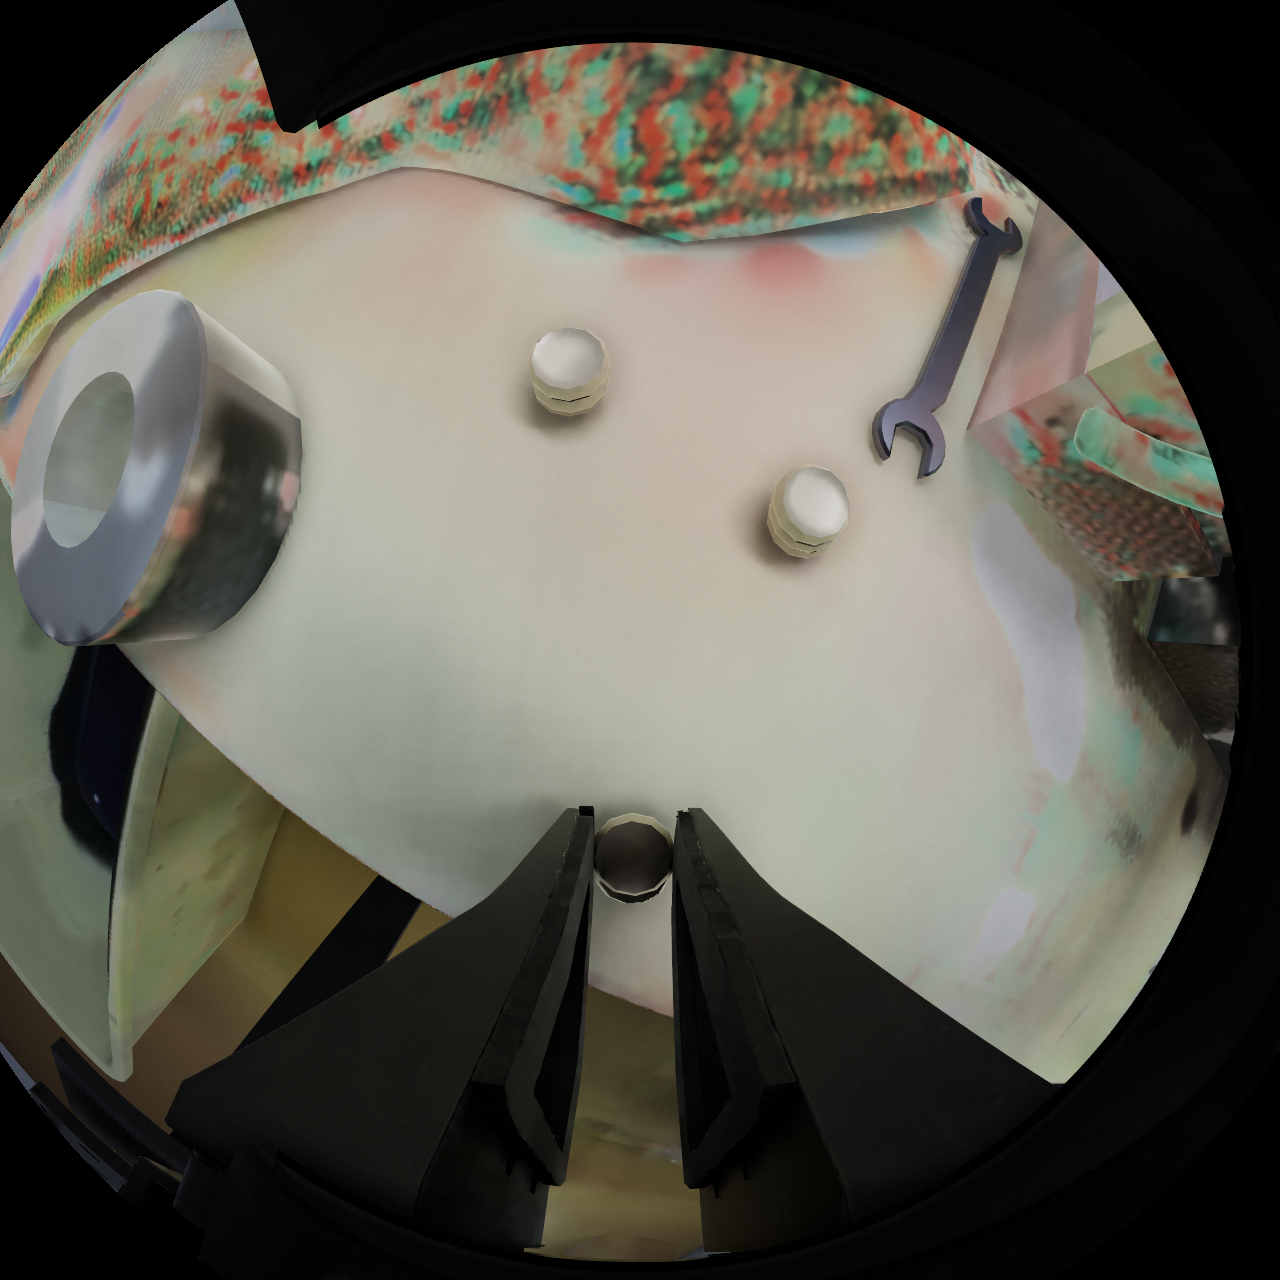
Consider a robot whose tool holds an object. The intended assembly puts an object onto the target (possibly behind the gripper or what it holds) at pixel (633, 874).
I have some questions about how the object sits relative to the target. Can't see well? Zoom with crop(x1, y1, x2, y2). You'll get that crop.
crop(480, 710, 720, 950)
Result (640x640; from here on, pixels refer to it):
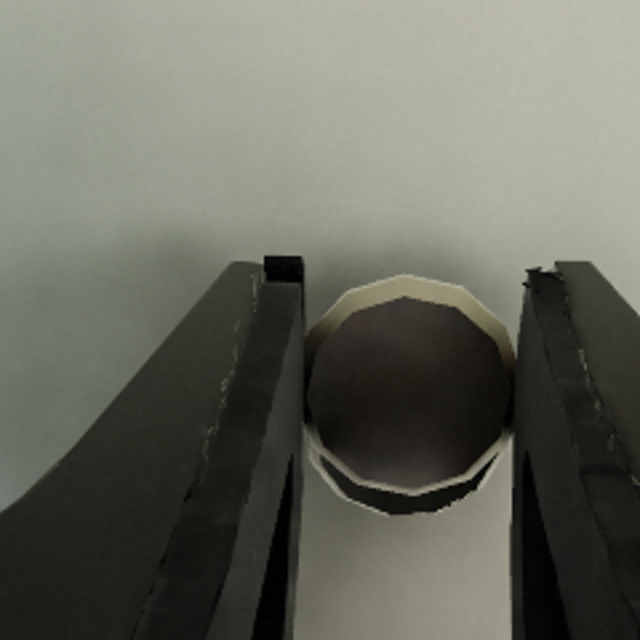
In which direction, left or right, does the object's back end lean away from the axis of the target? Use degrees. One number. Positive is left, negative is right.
+1.8
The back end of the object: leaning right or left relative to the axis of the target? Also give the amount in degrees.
1.8° left
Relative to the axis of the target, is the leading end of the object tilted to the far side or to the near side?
far side
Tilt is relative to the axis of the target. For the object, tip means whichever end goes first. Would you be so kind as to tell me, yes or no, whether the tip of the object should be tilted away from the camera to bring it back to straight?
No
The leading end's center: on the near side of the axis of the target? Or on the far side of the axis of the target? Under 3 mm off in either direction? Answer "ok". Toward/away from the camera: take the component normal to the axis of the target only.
near side
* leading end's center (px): (408, 379)
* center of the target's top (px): (409, 439)
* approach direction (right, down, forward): [-0.07, -0.04, 1.00]
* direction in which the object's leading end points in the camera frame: [-0.02, 0.16, 0.99]
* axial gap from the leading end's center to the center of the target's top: 4.4 mm
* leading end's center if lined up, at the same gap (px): (413, 465)
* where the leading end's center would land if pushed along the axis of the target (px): (405, 355)
